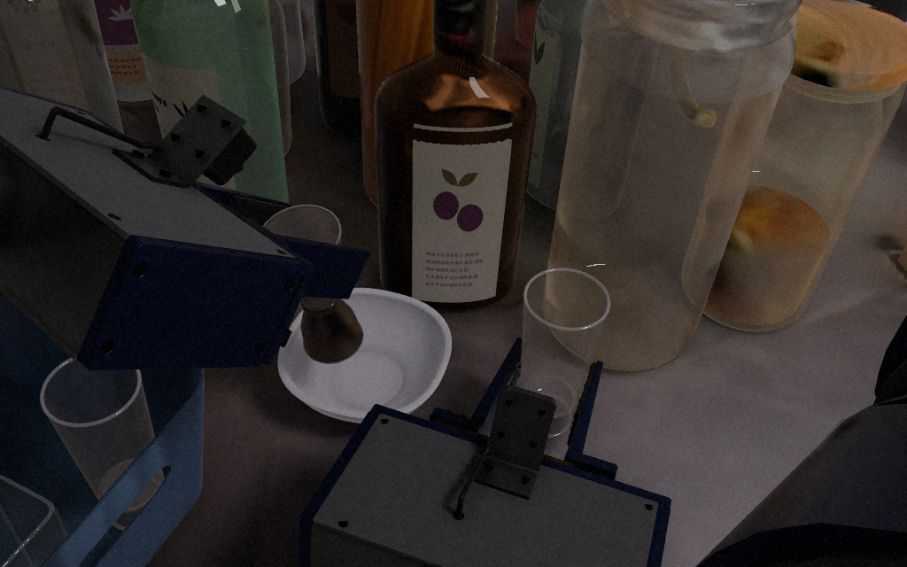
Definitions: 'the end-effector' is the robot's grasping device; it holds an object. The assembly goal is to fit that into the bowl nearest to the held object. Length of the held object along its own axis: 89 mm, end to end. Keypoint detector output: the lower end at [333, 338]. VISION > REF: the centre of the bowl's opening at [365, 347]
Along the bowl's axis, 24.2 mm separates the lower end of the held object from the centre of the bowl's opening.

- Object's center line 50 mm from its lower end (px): [315, 285]
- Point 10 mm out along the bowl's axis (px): [365, 336]
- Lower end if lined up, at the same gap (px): [364, 320]
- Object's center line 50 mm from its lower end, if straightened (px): [328, 276]
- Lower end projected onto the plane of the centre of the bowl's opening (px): [335, 365]
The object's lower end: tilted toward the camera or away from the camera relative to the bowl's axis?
Away
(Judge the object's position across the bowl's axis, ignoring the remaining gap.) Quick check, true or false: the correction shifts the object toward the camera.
False
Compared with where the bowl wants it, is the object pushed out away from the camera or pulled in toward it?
Pulled in
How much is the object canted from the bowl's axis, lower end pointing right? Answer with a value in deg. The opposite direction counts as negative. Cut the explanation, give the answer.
8
